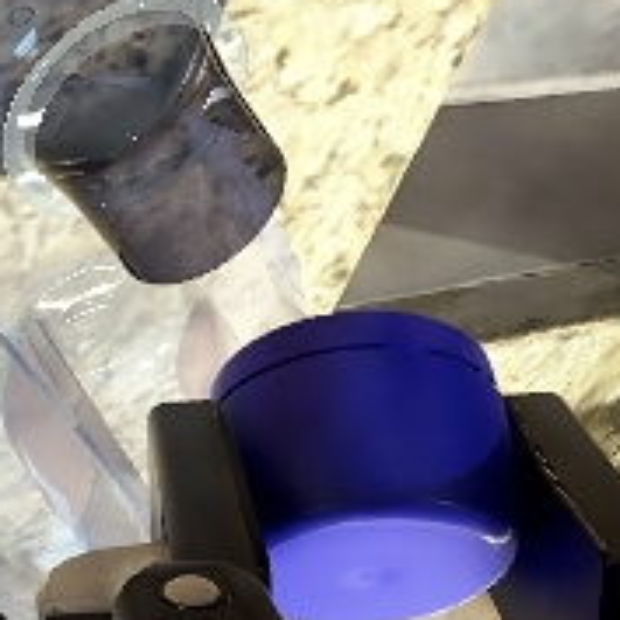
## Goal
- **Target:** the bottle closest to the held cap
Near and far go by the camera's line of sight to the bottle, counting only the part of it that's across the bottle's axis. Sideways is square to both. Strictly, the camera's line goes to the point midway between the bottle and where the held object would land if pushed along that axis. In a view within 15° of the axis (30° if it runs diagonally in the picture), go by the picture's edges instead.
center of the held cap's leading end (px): x=349, y=383
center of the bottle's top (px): x=204, y=212
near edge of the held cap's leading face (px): x=305, y=313
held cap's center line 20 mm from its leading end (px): x=368, y=559
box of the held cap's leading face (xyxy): [208, 305, 491, 450]
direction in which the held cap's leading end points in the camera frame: [-0.04, -0.89, 0.46]
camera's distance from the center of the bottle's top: 19.3 cm
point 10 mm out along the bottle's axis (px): x=248, y=270
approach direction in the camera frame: [-0.48, -0.74, 0.47]
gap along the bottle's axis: 32 mm
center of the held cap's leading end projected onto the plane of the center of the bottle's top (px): x=195, y=181
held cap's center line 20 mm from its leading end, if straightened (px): x=459, y=528
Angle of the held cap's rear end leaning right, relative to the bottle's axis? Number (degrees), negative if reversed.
-26
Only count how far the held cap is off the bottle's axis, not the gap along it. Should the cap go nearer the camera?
No
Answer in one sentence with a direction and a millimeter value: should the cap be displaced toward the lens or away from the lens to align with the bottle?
It should be displaced 6 mm away from the lens.
